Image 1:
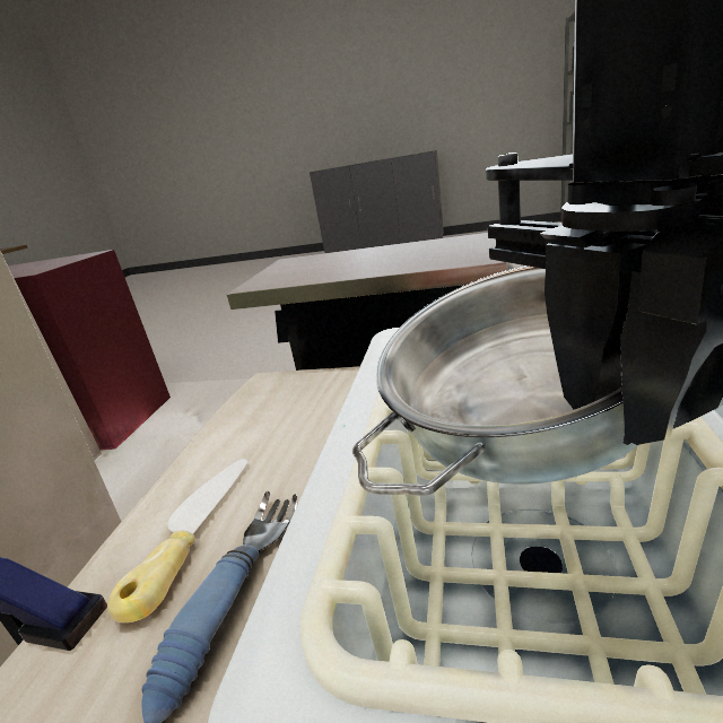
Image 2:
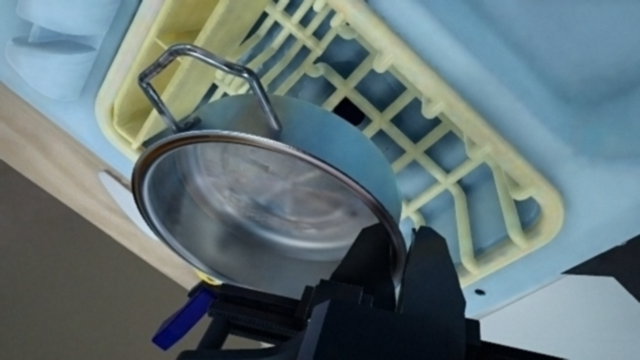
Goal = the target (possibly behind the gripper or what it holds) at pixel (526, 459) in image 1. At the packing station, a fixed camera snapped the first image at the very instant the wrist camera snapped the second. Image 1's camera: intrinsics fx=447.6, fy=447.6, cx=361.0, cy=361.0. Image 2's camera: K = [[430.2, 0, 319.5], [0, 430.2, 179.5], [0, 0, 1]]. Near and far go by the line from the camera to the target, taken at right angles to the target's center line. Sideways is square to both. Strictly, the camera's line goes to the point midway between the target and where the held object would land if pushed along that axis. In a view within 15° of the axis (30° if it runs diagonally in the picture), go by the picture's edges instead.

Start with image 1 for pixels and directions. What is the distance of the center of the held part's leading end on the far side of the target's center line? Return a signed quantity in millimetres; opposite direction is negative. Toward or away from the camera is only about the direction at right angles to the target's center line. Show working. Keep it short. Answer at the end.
Image 1: leading end at [528, 395], target at [526, 459]
Image 2: leading end at [289, 180], target at [324, 184]
Let g be the gap along the axis, d the offset away from image 1's camera, and s the offset to the right in image 1
s ≈ 0.8 mm
In image 1 it looks 23.6 mm out along the axis: 0.79 g + 0.61 d = 23.6
In image 2 it looks -13.4 mm across the axis (right is positive): -0.9 d + 0.44 s = -13.4
Solving: g = 18.1 mm, d = 15.3 mm
Final answer: 15.3
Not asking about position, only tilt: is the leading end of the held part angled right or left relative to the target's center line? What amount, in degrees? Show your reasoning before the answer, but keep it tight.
Leading end at [528, 395]
20 mm back along its center line: [516, 353]
If it were straight, that would be at [528, 347]
The difference has a component of 11.1 px left
At about 2.96 px/mm, that's 11.1 / 2.96 = 3.8 mm
Its tail end leans asin(3.8 / 20) = 11° that way, so its leading end points right
Final answer: 11° right
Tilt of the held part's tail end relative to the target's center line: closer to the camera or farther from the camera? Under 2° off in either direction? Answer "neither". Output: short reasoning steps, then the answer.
Leading end at [528, 395]
20 mm back along its center line: [516, 353]
If it were straight, that would be at [528, 347]
The difference has a component of 4.0 px closer to the camera
At about 1.16 px/mm, that's 4.0 / 1.16 = 3.4 mm
Its tail end leans asin(3.4 / 20) = 10° that way, so its leading end points farther from the camera
Final answer: closer
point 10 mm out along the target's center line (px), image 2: [319, 196]
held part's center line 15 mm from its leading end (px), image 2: [277, 209]
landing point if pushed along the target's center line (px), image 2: [302, 159]
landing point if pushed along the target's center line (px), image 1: [528, 435]
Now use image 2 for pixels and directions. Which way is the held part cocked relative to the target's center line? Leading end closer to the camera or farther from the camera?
closer
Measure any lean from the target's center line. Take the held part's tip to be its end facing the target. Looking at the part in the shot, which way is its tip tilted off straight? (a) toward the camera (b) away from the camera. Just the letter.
a
